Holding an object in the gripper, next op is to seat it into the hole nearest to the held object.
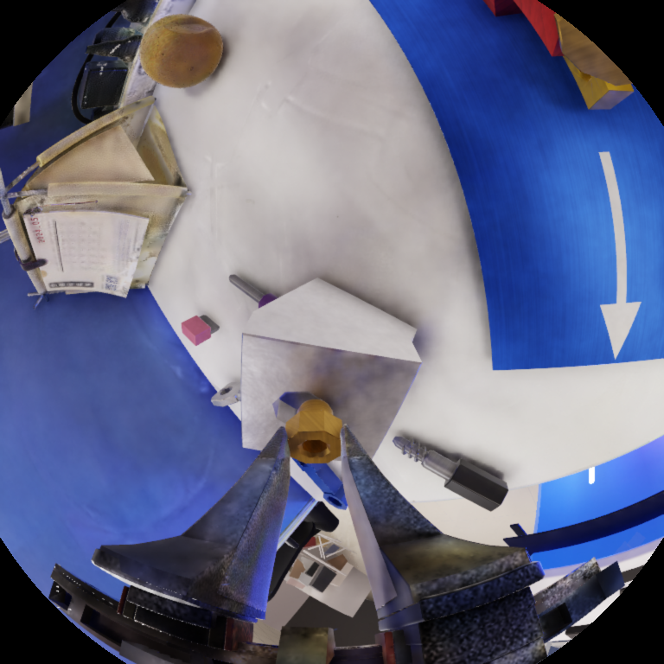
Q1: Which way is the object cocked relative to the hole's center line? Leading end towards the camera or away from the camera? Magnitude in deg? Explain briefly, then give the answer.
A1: Leading end at (315, 409)
20 mm back along its center line: (314, 445)
If it were straight, that would be at (314, 444)
The difference has a component of 0.6 px away from the camera
At about 1.44 px/mm, that's 0.6 / 1.44 = 0.4 mm
Its tail end leans asin(0.4 / 20) = 1° that way, so its leading end points towards the camera
=> towards, 1°

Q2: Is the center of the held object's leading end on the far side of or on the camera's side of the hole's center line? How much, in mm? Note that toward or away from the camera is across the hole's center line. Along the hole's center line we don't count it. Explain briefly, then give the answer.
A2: Leading end at (315, 409), hole at (300, 410)
Gap along the axis ≈ 0.4 mm
Pushed straight in, it lands at (315, 408)
Its miss has a component of 3.2 px towards the camera
Scale that way ≈ 1.5 px/mm
Offset = 3.2 / 1.5 = 2.1 mm
=> camera's side, 2.1 mm

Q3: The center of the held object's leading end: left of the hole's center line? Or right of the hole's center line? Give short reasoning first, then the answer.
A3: Leading end at (315, 409), hole at (300, 410)
Gap along the axis ≈ 0.4 mm
Pushed straight in, it lands at (315, 408)
Its miss has a component of 15.0 px right
Scale that way ≈ 2.2 px/mm
Offset = 15.0 / 2.2 = 6.8 mm
=> right
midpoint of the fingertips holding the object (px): (314, 434)
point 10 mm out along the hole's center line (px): (298, 427)
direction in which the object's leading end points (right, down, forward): [-0.03, -0.51, 0.86]
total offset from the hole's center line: 7.1 mm
